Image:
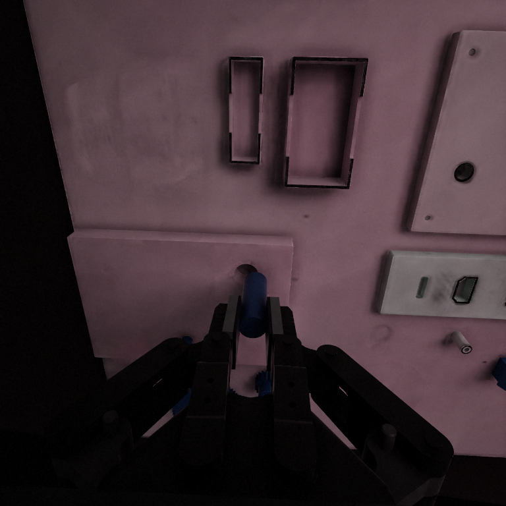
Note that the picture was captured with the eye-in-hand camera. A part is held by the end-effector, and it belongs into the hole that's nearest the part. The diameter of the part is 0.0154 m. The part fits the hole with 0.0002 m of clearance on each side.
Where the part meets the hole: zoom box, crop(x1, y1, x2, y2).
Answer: crop(210, 250, 320, 360)
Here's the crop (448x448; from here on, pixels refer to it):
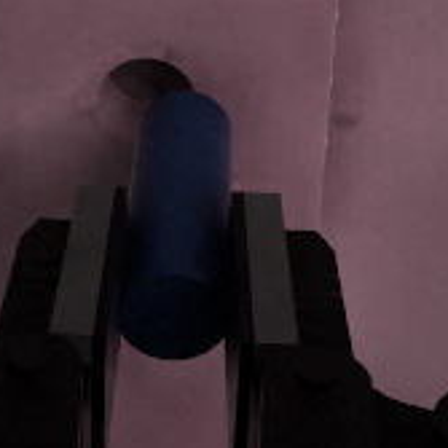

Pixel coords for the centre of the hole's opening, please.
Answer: (146, 102)

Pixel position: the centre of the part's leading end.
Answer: (185, 129)

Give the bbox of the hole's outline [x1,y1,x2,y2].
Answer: [98, 59, 195, 144]

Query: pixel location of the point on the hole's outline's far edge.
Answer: (143, 144)

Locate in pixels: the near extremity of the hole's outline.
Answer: (150, 59)

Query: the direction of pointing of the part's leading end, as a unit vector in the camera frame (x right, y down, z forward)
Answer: [0.04, -0.43, 0.90]

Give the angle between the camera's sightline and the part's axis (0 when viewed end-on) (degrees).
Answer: 30

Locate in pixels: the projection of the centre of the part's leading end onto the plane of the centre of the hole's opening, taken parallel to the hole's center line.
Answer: (186, 113)

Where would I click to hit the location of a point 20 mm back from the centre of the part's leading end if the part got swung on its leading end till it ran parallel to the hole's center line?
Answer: (180, 197)

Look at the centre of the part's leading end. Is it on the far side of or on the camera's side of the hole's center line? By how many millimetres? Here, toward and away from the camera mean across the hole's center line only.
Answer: 1 mm to the far side

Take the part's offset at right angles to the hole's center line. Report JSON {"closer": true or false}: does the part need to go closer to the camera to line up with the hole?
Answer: {"closer": true}

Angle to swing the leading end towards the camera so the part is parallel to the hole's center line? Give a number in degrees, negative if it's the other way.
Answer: 0

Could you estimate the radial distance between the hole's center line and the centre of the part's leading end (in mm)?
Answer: 7
